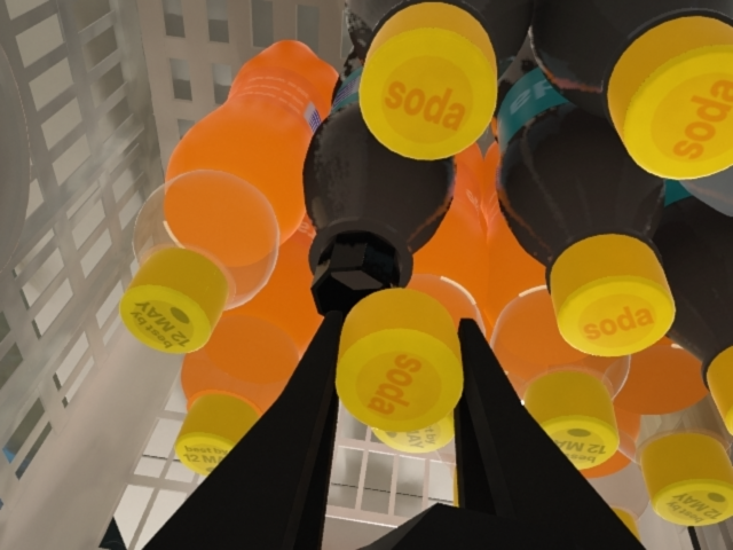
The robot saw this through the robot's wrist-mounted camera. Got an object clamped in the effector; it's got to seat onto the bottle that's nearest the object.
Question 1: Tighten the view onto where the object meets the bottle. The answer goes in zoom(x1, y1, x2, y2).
zoom(270, 190, 600, 520)
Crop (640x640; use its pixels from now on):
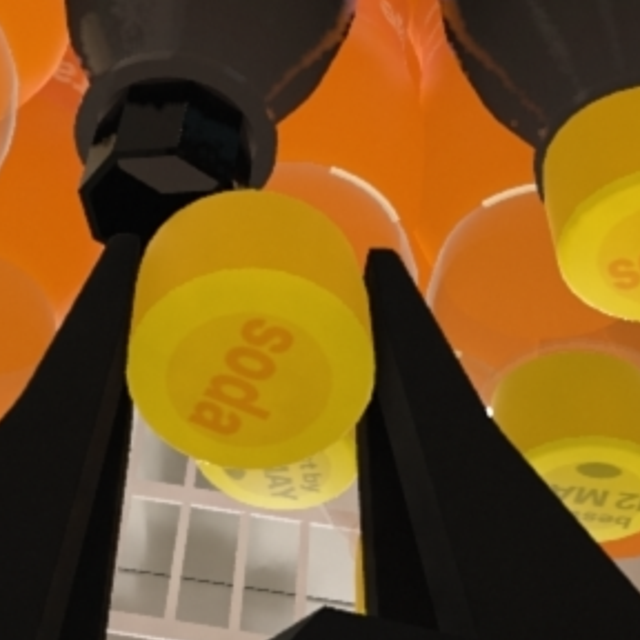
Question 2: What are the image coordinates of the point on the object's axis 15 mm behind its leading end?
(249, 359)
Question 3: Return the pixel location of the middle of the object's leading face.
(249, 287)
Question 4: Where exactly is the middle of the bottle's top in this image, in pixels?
(160, 211)
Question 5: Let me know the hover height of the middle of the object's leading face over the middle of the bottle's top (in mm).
15 mm
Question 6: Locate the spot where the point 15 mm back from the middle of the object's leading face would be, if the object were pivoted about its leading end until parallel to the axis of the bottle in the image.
(238, 380)
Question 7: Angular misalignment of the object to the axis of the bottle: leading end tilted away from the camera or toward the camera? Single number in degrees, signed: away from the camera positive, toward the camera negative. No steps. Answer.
13
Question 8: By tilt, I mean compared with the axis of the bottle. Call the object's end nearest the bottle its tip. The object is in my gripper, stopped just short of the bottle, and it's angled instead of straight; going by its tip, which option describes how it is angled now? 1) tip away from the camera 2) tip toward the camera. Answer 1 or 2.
1
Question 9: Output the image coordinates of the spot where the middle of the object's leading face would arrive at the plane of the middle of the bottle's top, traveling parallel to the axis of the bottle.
(258, 207)
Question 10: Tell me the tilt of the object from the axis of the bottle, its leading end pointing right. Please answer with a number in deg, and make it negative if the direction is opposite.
-3
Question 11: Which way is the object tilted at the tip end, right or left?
Left
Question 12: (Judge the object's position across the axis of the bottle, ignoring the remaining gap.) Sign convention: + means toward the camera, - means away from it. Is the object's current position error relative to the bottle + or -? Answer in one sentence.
The error is +.
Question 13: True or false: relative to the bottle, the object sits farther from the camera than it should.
False
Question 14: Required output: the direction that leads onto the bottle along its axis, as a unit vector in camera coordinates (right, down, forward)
[0.13, -0.63, 0.77]
